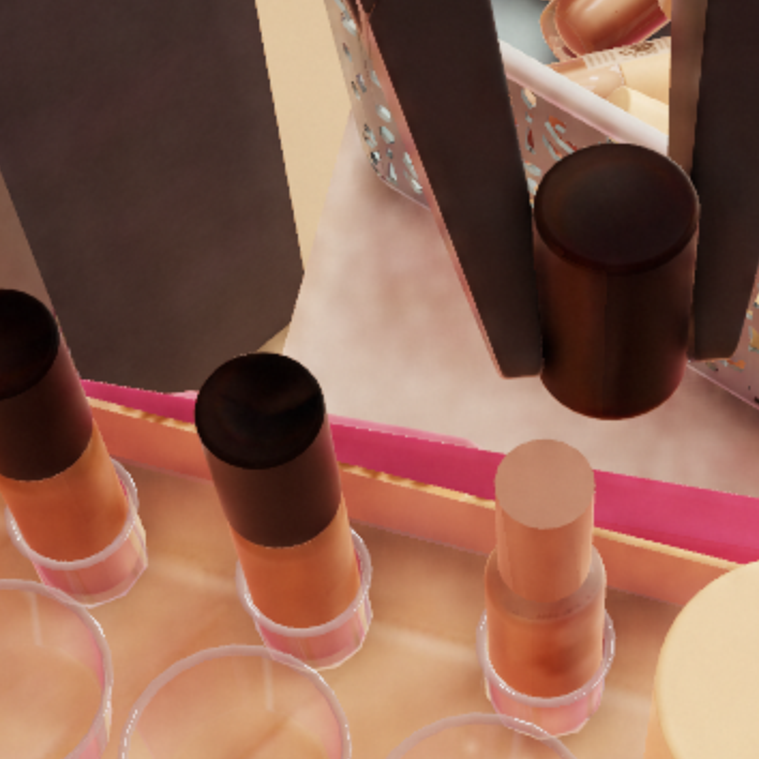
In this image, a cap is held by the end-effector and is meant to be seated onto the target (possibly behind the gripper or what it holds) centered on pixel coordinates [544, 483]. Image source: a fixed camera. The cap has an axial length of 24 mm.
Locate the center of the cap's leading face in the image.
(610, 360)
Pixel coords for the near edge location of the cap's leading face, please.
(608, 423)
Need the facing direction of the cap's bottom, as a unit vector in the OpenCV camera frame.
[0.05, 0.52, 0.85]
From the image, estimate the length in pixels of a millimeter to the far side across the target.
8.2
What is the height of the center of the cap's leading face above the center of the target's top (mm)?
28.8
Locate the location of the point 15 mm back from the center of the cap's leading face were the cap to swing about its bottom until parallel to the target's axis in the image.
(615, 279)
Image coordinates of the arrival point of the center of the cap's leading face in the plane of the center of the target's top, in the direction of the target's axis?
(602, 489)
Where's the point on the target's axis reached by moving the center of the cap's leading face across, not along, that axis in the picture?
(545, 353)
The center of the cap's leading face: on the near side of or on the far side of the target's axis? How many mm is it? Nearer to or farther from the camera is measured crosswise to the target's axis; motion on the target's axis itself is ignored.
0.4 mm to the near side
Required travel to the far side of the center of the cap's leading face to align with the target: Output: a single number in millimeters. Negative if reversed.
+0.4
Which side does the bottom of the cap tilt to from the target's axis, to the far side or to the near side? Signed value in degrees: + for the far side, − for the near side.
-5
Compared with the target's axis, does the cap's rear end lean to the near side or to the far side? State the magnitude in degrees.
5 deg to the far side
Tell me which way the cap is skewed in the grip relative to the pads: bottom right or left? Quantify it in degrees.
0 deg
